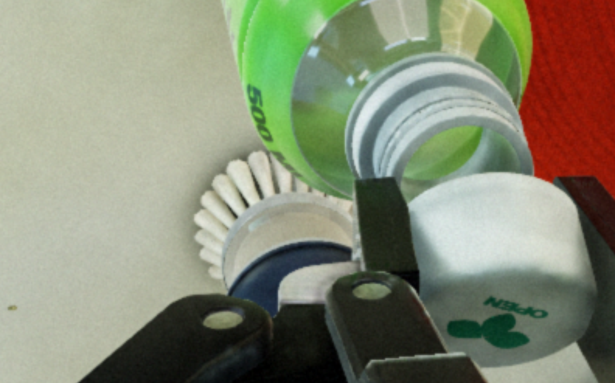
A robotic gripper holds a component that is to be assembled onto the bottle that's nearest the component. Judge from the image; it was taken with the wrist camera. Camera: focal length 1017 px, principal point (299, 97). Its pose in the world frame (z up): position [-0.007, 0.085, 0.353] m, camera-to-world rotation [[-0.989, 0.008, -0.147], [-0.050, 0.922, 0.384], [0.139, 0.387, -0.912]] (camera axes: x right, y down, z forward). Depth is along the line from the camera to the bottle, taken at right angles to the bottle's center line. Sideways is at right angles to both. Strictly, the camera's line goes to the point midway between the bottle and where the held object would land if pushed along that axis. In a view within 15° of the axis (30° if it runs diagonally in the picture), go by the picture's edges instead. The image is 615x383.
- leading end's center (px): (483, 228)
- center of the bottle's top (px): (462, 183)
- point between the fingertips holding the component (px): (472, 232)
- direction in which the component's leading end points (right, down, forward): [-0.02, -0.72, 0.69]
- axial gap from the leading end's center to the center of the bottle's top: 11.5 mm
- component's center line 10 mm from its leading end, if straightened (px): (503, 261)
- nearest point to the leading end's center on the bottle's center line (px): (482, 216)
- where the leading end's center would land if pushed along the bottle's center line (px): (462, 193)
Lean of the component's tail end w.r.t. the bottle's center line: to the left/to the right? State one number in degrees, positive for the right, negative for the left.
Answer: -17
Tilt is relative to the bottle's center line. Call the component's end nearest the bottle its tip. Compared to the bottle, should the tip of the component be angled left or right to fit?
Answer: Left.
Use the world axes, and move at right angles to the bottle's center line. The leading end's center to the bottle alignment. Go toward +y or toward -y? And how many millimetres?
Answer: 2.1 mm -y
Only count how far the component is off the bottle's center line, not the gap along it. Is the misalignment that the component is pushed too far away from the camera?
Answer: Yes
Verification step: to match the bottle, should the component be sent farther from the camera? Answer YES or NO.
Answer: NO
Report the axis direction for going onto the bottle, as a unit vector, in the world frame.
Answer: [0.00, 0.00, -1.00]
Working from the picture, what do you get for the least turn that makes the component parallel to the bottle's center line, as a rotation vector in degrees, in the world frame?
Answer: [24, -5, 0]
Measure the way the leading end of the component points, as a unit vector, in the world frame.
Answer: [-0.08, -0.40, -0.91]
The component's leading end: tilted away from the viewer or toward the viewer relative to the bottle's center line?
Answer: toward
